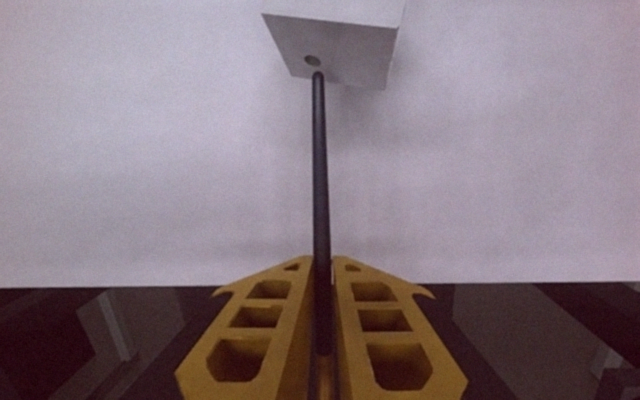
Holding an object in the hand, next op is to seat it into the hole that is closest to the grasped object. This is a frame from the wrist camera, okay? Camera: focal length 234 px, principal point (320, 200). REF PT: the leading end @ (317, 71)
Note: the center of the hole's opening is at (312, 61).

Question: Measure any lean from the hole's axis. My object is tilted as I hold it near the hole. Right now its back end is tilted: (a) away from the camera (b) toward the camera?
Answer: a

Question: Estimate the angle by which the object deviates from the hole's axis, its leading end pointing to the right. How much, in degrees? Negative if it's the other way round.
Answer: -16

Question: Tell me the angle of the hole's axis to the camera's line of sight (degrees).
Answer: 60

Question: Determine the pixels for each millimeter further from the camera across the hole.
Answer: 1.6

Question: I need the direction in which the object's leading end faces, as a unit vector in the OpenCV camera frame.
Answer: [-0.03, -0.99, -0.11]

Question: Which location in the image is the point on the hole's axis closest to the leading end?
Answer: (310, 69)

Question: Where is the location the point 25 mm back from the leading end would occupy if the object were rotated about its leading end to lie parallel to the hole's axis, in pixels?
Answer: (300, 138)
